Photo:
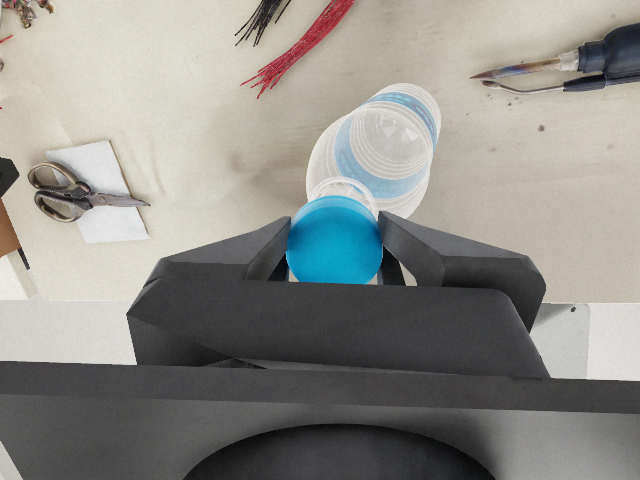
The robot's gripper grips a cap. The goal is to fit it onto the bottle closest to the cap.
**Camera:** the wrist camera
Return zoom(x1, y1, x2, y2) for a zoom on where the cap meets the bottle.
zoom(250, 130, 430, 310)
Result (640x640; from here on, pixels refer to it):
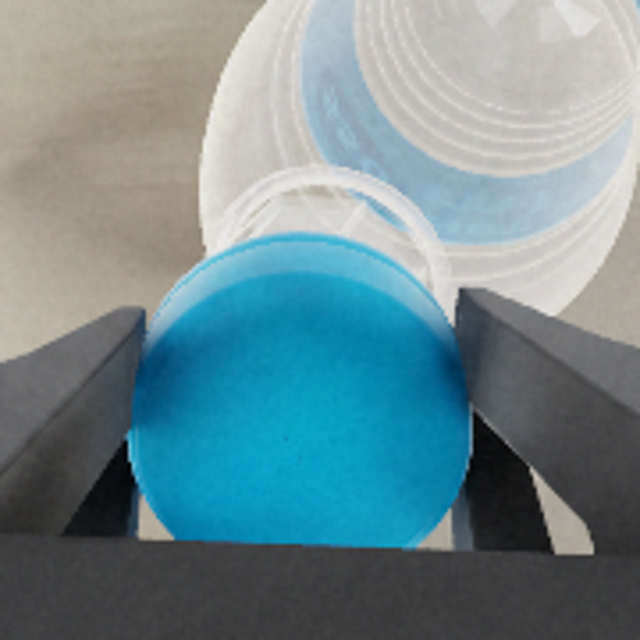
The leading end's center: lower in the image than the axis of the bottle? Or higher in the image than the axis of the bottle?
Higher
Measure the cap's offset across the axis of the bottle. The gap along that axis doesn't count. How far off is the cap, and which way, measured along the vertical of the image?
3.8 mm toward the top
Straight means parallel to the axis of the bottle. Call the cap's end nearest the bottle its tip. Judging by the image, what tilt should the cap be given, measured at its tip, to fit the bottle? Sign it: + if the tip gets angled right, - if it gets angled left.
14.7°
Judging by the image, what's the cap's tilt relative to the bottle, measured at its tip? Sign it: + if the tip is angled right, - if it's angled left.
-14.7°
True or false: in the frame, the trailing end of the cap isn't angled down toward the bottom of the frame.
True
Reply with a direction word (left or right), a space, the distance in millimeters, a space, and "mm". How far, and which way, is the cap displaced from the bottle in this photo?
right 5.9 mm
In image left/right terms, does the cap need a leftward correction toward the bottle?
Yes
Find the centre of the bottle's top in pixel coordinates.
[298, 330]
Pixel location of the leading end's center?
[299, 386]
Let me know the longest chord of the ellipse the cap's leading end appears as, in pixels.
325 px
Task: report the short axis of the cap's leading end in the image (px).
301 px
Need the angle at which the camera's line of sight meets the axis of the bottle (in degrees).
27.5°
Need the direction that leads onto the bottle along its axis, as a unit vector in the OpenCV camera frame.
[0.29, -0.42, 0.86]
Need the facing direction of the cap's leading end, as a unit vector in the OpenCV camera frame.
[0.03, -0.37, 0.93]
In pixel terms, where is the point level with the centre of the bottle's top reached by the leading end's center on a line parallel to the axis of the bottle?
[350, 305]
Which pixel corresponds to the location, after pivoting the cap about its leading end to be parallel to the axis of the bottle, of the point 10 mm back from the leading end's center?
[272, 430]
